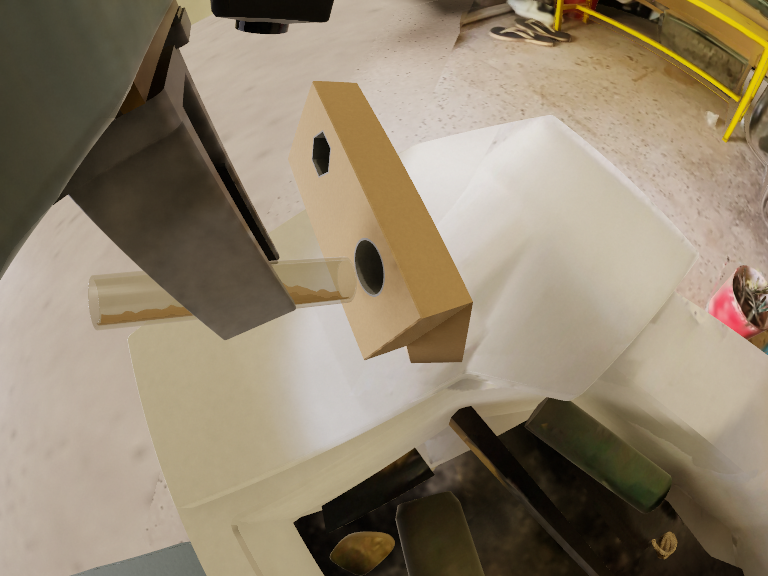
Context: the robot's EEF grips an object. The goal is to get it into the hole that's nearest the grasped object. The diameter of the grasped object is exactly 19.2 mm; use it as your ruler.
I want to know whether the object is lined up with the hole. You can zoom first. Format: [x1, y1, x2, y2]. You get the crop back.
[250, 200, 410, 360]
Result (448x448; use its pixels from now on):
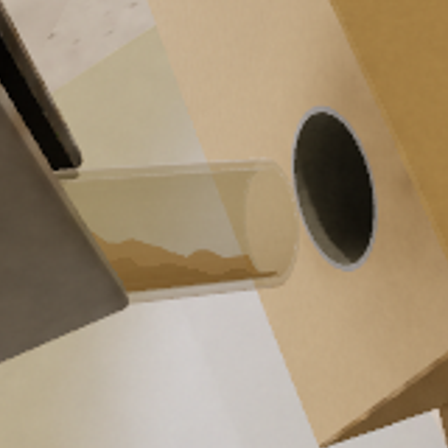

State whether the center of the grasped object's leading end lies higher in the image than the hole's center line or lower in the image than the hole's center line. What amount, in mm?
2.9 mm lower

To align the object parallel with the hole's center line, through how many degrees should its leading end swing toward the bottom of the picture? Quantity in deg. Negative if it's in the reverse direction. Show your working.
Leading end at [269, 222]
20 mm back along its center line: [143, 233]
If it were straight, that would be at [144, 251]
The difference has a component of 17.5 px toward the top of the picture
At about 7.12 px/mm, that's 17.5 / 7.12 = 2.5 mm
Its rear end leans asin(2.5 / 20) = 7° that way, so its leading end points toward the bottom of the picture
=> -7

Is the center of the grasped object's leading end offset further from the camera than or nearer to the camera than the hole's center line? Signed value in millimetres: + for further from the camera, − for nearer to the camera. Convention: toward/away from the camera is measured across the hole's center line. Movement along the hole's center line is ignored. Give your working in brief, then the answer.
Leading end at [269, 222], hole at [331, 189]
Gap along the axis ≈ 6.4 mm
Pushed straight in, it lands at [307, 214]
Its miss has a component of 28.8 px further from the camera
Scale that way ≈ 3.15 px/mm
Offset = 28.8 / 3.15 = 9.1 mm
=> 9.1

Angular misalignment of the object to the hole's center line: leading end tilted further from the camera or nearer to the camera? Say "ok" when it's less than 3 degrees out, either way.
ok

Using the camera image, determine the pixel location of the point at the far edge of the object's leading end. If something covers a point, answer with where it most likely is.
[243, 228]

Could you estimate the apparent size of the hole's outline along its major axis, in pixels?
155

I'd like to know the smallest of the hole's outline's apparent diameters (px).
74

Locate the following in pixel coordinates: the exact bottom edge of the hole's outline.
[348, 265]

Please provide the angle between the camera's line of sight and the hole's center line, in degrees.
61

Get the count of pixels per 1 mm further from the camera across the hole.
3.3

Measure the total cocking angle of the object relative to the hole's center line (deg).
7

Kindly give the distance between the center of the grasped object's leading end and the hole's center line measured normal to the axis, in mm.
9.6
